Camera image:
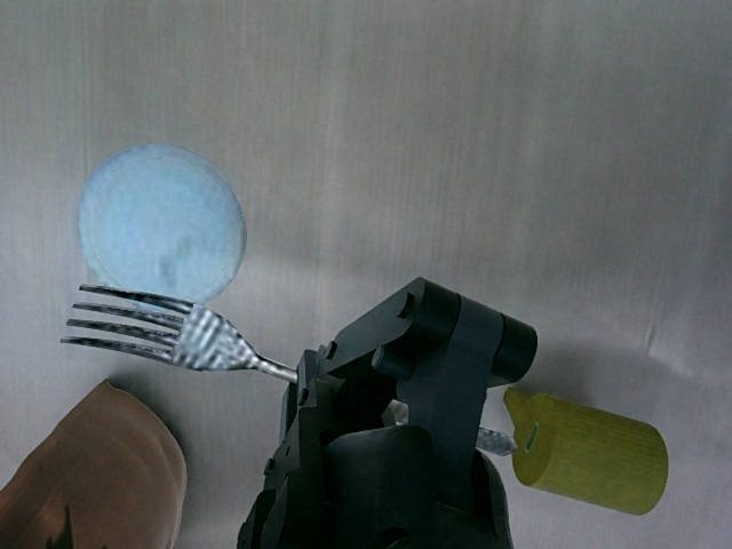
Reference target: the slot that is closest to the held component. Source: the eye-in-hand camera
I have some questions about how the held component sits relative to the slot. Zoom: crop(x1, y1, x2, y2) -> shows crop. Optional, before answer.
crop(460, 390, 580, 510)
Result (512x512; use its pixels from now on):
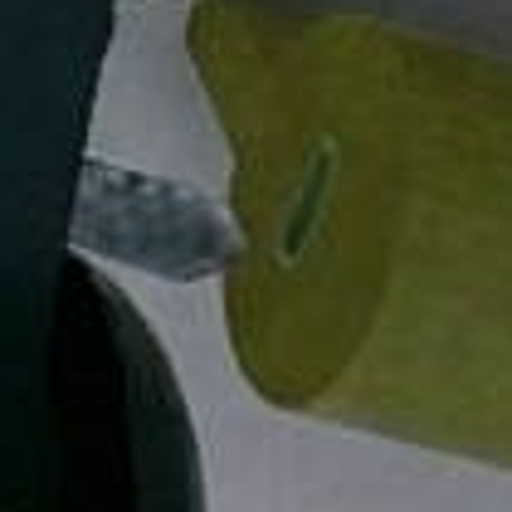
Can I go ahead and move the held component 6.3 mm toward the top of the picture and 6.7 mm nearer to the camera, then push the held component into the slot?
Not yet. That move goes the wrong way. Tilt the held component's tail end 3° toward the bottom of the picture and 13° further from the camera, pivoting on its leading end. Move the held component 6.3 mm toward the top of the picture and 6.7 mm further from the camera. Then push it straight in.
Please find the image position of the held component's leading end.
(236, 252)
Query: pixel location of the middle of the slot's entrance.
(308, 204)
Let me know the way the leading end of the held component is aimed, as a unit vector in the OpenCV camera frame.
[0.88, 0.37, 0.29]
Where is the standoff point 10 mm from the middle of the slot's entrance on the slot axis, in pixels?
(215, 178)
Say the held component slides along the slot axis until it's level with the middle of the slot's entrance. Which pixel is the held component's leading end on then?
(326, 278)
